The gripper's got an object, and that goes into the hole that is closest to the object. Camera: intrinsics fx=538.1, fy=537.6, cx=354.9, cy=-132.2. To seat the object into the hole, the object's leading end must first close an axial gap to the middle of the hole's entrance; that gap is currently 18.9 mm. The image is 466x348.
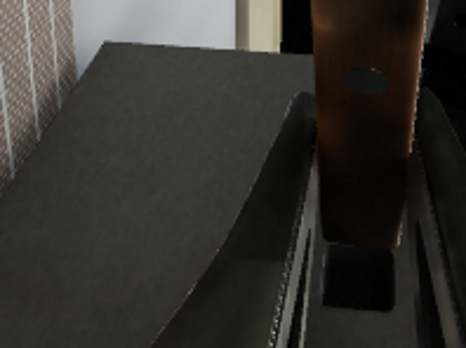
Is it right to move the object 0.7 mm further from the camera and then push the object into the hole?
Not yet. That move goes the wrong way. Swing the object's rear end 12.4 degrees further from the camera, pivoting on its leading end. Turn it 2.4 degrees anticlockwise, as seen from its rear end. Move the object 0.7 mm nearer to the camera. Then slide it straight in.
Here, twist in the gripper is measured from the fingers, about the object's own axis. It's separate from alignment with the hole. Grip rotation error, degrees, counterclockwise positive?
-4.7°
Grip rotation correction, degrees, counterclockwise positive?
+4.7°
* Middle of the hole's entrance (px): (357, 276)
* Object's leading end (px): (361, 218)
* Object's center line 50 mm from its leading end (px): (371, 84)
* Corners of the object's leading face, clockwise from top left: (330, 186), (398, 194), (395, 254), (323, 244)
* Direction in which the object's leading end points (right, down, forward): [-0.02, 0.78, 0.62]
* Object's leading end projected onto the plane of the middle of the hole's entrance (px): (358, 272)
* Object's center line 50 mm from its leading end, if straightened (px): (373, 25)
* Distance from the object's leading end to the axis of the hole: 0.7 mm
